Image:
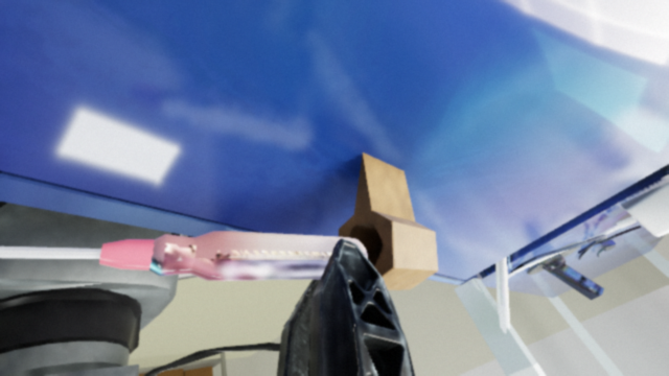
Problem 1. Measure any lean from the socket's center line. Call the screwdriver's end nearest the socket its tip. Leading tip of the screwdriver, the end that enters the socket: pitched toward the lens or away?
Toward the lens
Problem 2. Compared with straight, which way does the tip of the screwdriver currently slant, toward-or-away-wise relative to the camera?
Toward the camera
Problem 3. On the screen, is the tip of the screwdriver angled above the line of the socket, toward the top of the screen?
Yes
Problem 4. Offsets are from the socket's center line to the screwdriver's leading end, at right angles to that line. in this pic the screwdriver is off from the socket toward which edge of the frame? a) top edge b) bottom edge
b
